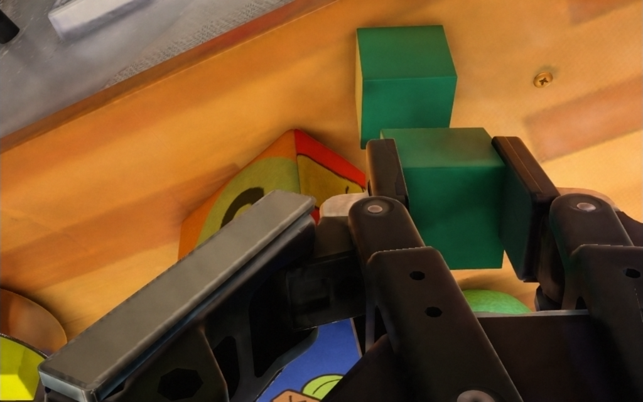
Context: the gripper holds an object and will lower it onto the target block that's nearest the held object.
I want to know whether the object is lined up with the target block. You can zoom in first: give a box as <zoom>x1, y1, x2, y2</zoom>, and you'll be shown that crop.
<zoom>190, 0, 560, 370</zoom>
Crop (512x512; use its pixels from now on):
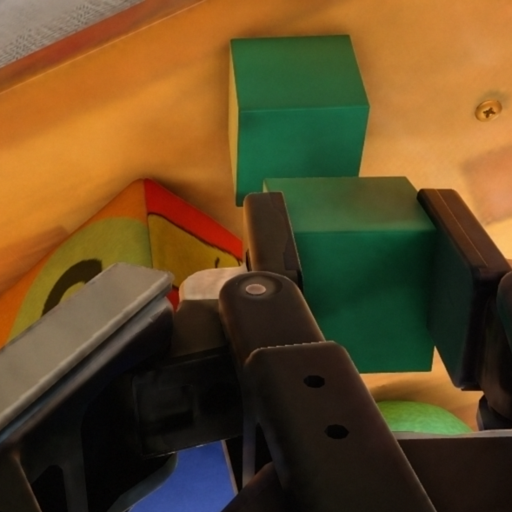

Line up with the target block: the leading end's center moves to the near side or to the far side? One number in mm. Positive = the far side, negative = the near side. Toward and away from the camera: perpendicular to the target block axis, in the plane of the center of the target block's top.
0.3

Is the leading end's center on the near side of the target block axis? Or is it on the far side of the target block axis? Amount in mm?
near side, 0.3 mm

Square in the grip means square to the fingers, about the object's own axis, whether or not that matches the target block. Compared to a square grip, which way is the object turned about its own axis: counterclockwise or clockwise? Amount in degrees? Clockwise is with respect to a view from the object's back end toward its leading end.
clockwise, 1°

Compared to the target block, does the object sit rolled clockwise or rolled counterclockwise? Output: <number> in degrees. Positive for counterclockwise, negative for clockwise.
-2

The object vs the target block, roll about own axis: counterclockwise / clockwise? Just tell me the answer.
clockwise

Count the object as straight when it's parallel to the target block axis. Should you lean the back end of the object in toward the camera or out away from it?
away

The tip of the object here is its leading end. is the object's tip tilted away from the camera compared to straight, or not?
yes

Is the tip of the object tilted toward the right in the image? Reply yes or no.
no

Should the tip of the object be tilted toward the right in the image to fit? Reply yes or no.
yes

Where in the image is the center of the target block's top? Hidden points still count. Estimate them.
(299, 159)

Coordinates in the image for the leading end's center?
(330, 242)

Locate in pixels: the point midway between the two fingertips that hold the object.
(347, 231)

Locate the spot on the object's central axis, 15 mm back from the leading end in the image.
(344, 273)

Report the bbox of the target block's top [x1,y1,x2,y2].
[235, 105, 371, 208]

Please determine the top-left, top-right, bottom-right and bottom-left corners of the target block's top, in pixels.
(237, 110), (371, 105), (355, 204), (235, 208)

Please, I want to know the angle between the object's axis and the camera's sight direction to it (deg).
26°

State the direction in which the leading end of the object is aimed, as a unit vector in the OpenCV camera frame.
[-0.03, -0.43, 0.90]

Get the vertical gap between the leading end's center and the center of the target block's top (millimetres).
28.3 mm

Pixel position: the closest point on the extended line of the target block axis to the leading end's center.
(315, 246)

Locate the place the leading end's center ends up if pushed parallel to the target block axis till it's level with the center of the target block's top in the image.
(313, 156)
